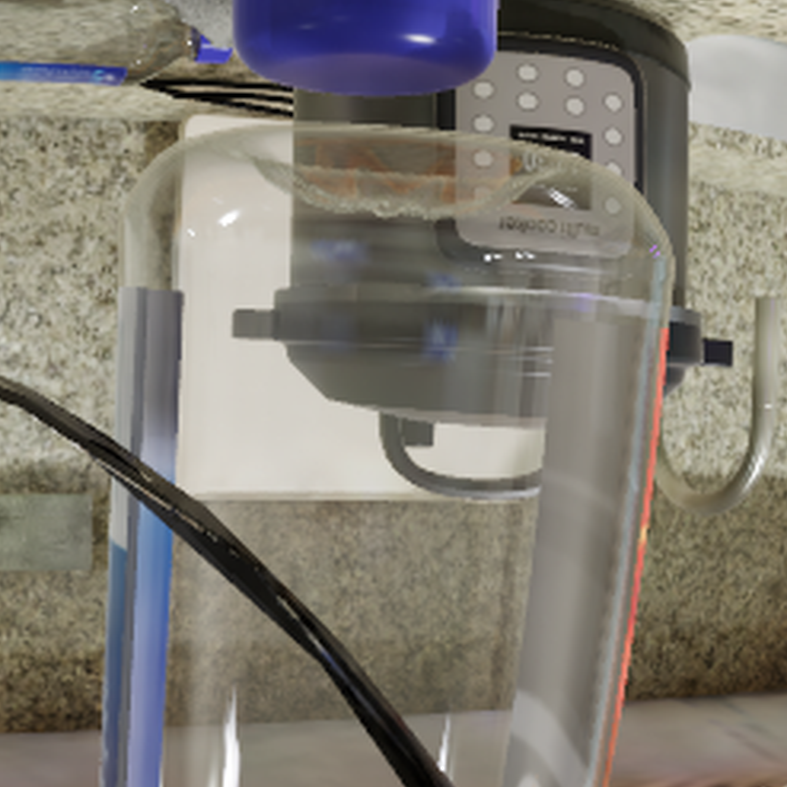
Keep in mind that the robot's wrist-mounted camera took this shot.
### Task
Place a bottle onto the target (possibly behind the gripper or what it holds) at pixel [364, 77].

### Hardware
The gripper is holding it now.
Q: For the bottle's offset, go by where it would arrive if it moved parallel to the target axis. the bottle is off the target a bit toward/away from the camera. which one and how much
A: away, 4.5 mm
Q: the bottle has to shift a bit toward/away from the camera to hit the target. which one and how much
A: toward, 4.5 mm
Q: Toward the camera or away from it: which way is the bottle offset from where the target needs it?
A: Away
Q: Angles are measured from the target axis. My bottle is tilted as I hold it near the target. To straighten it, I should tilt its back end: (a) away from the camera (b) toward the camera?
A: b
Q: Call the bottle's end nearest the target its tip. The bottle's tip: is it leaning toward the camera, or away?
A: toward
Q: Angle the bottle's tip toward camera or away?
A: away
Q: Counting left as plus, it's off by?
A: -3.4 mm
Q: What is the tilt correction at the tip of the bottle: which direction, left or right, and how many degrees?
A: Left, 2°
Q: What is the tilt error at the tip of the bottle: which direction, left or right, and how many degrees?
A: Right, 2°
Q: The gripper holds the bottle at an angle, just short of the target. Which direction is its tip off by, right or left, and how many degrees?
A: Right, 2 degrees
